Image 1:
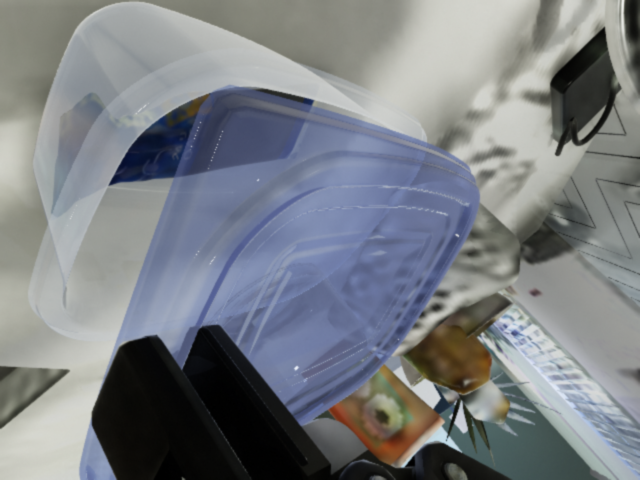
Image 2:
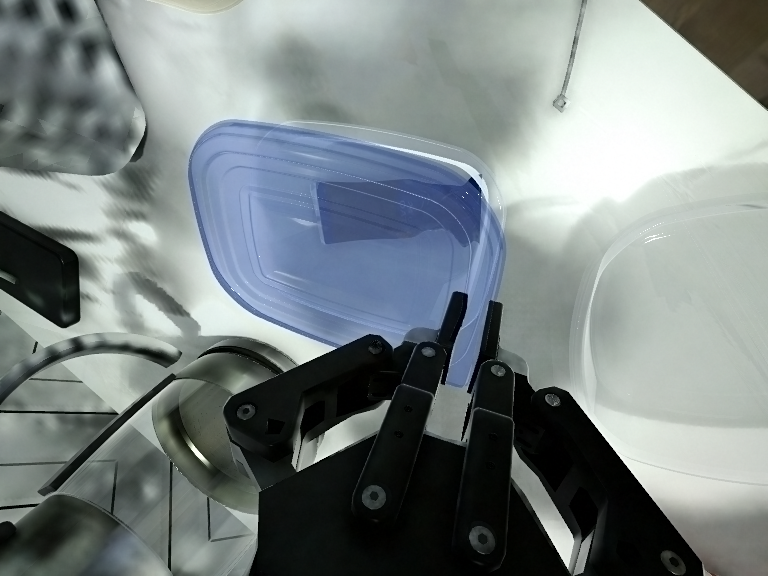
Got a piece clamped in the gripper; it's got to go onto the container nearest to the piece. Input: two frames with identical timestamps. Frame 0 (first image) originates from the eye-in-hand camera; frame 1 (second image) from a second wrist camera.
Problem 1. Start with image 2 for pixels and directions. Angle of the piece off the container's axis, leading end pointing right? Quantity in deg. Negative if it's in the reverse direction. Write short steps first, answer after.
Leading end at (332, 257)
10 mm back along its center line: (322, 268)
If it were straight, that would be at (322, 264)
The difference has a component of 1.0 px left
At about 1.88 px/mm, that's 1.0 / 1.88 = 0.5 mm
Its tail end leans asin(0.5 / 10) = 3° that way, so its leading end points right
=> 3

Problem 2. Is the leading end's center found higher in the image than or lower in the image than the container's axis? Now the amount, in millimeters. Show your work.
Leading end at (332, 257), container at (360, 236)
Gap along the axis ≈ 38.4 mm
Pushed straight on, it lands at (361, 236)
Its miss has a component of 0.3 px down in the image
Scale that way ≈ 1.67 px/mm
Offset = 0.3 / 1.67 = 0.2 mm
=> Lower, 0.2 mm

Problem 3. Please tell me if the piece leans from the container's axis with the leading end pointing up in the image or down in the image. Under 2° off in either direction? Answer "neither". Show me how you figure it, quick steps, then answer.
Leading end at (332, 257)
10 mm back along its center line: (322, 268)
If it were straight, that would be at (322, 264)
The difference has a component of 4.3 px down in the image
At about 1.95 px/mm, that's 4.3 / 1.95 = 2.2 mm
Its tail end leans asin(2.2 / 10) = 13° that way, so its leading end points up in the image
=> Up
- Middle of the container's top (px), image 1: (278, 228)
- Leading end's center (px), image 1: (336, 305)
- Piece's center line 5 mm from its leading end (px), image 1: (346, 314)
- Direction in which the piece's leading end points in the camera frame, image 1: [-0.70, -0.53, 0.48]
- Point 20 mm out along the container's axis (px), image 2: (345, 246)
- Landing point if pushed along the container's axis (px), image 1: (276, 228)
